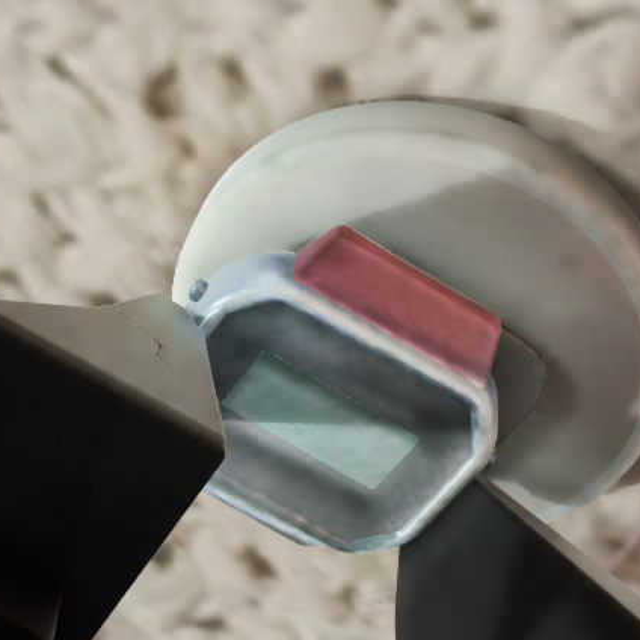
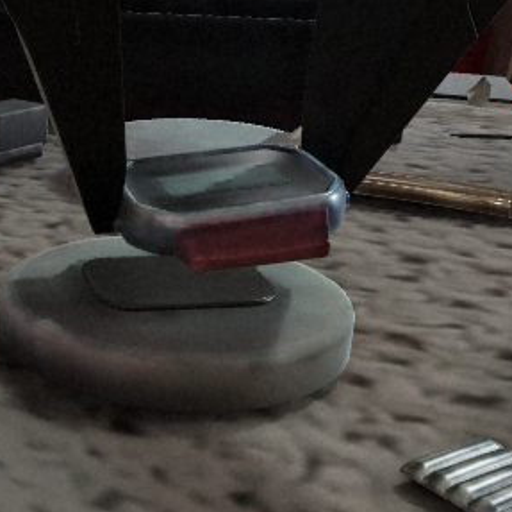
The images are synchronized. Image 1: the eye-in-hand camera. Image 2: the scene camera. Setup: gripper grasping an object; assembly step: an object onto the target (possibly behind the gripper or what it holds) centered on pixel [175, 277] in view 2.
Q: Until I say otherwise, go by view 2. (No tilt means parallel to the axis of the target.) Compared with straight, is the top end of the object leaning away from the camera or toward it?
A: Toward
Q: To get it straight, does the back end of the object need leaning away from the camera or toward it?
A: Away from the camera
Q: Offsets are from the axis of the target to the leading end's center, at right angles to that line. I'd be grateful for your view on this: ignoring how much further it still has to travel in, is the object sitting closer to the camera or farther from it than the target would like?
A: farther
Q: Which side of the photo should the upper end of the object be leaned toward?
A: The right.
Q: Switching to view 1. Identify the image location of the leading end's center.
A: [321, 385]
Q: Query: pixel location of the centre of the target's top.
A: [401, 362]
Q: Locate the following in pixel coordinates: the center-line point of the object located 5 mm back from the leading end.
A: [317, 414]
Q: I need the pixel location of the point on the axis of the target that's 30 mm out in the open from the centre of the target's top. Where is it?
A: [349, 544]
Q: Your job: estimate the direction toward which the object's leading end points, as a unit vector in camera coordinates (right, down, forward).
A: [0.15, -0.53, 0.83]
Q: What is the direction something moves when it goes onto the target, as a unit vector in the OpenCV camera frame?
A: [0.27, -0.53, 0.80]
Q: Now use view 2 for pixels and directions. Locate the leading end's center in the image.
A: [221, 219]
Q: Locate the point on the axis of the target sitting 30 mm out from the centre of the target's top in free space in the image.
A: [189, 93]
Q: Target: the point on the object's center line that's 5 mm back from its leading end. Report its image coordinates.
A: [221, 190]
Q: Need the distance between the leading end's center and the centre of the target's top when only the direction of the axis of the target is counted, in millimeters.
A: 9.1
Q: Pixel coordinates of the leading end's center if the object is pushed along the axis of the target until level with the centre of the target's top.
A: [216, 271]
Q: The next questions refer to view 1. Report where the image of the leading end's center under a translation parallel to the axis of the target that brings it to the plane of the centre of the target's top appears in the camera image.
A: [338, 336]
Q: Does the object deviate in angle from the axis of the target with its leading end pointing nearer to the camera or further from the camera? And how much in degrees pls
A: 2 degrees further
